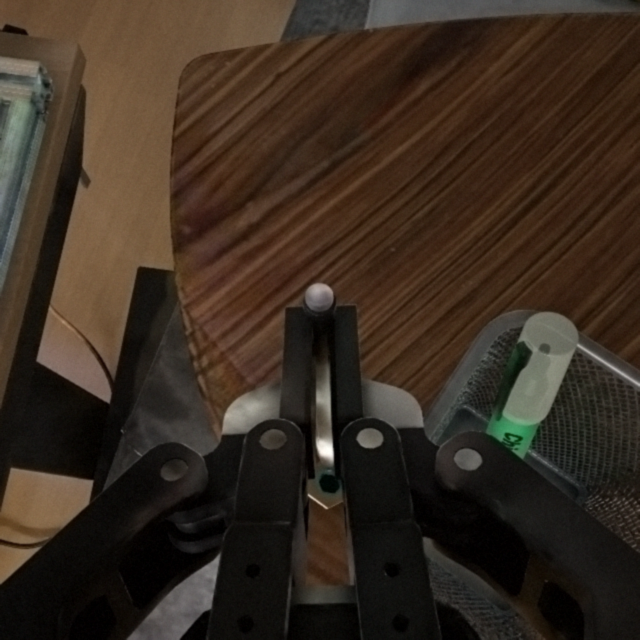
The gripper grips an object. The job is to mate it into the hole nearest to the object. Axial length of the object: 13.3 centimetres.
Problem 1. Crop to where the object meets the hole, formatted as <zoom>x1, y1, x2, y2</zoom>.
<zoom>270, 420, 370, 520</zoom>
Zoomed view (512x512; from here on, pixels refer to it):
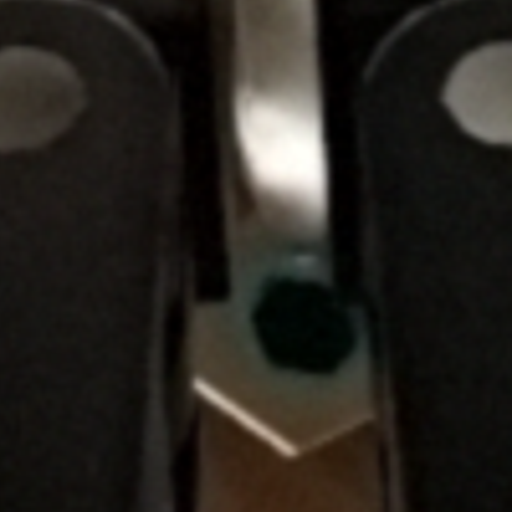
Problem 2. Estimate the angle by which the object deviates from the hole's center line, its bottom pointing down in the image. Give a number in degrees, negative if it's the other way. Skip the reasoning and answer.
14
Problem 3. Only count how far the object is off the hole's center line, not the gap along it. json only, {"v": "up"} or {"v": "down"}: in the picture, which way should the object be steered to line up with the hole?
{"v": "down"}
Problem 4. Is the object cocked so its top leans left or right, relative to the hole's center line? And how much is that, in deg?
Left, 2 deg
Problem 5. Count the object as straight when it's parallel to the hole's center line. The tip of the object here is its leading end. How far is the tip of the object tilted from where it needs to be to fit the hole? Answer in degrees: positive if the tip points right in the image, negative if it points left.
+2°
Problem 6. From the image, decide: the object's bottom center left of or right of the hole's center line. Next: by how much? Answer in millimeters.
0 mm
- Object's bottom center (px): (303, 247)
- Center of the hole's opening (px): (308, 315)
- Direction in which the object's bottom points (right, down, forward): [0.03, 0.48, 0.88]
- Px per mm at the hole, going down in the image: 13.4
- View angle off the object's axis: 17 deg
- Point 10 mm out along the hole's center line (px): (311, 309)
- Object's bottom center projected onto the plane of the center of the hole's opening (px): (302, 248)
